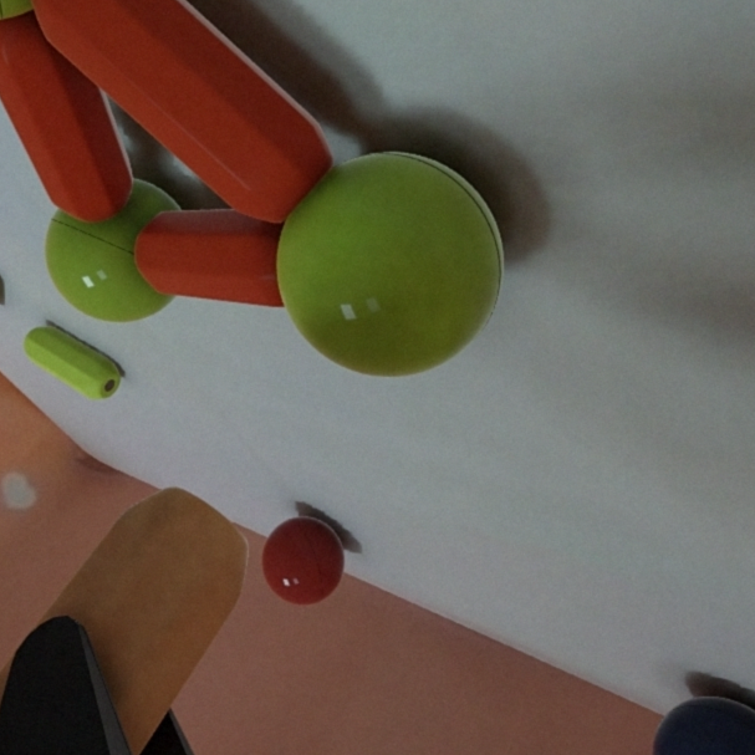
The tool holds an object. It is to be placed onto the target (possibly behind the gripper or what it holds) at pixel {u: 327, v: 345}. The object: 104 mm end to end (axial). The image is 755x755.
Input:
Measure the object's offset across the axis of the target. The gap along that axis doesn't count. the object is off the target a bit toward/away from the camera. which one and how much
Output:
away, 2 mm

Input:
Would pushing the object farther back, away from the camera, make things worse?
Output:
Yes

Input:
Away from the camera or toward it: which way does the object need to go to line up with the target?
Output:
toward
